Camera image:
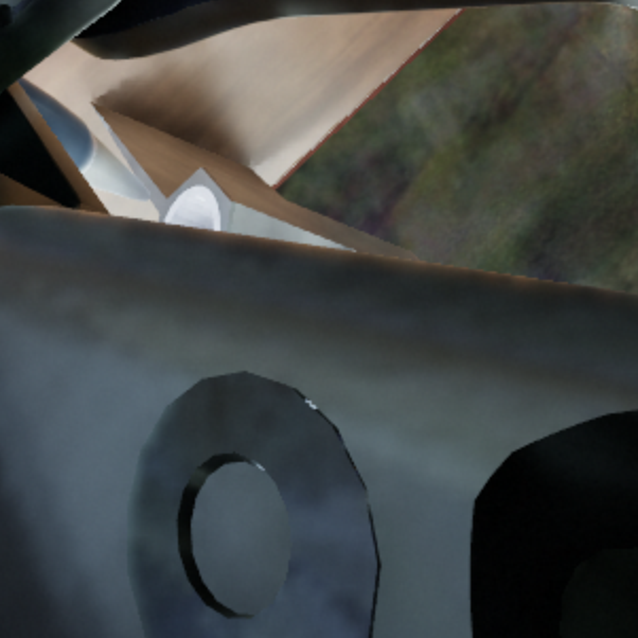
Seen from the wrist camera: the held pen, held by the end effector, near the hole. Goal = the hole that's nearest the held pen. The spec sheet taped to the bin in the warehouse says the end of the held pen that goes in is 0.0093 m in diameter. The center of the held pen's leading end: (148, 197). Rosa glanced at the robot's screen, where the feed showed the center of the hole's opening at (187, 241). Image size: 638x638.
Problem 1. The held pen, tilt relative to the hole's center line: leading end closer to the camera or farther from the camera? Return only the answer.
Farther
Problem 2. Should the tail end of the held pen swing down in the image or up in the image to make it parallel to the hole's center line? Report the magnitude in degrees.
7° down
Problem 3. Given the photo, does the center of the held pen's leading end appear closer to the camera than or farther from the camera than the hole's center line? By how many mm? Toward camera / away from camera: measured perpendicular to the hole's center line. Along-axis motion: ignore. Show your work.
Leading end at (148, 197), hole at (187, 241)
Gap along the axis ≈ 6.0 mm
Pushed straight in, it lands at (182, 211)
Its miss has a component of 12.3 px farther from the camera
Scale that way ≈ 3.61 px/mm
Offset = 12.3 / 3.61 = 3.4 mm
Answer: 3.4 mm farther
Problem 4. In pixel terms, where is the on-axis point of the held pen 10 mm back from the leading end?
(102, 169)
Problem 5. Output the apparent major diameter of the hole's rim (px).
95
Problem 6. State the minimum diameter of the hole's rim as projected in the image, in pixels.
48
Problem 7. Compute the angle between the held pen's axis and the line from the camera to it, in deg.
48
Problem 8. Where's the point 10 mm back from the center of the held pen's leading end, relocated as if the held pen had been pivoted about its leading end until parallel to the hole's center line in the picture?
(90, 174)
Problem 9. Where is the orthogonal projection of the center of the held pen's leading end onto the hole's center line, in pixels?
(151, 227)
